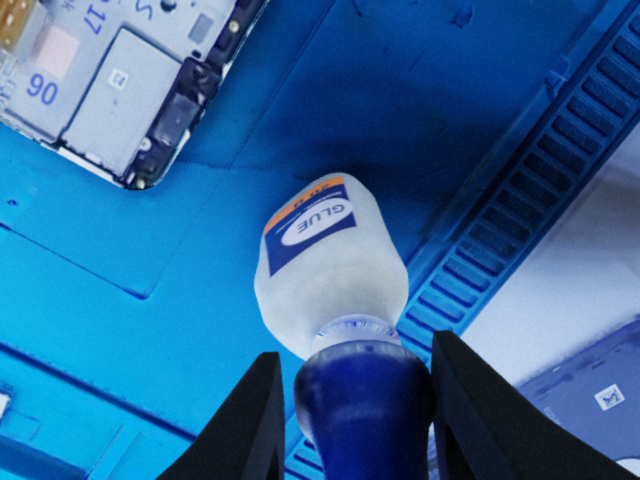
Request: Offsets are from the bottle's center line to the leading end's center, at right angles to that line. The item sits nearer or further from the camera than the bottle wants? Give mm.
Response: Nearer, 7 mm.
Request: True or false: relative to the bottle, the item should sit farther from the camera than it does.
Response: True
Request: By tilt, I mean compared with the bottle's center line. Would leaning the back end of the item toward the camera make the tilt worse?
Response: No
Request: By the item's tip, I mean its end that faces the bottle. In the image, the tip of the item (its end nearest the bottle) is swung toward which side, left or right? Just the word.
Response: right
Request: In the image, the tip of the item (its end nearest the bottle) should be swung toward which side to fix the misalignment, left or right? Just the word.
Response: left
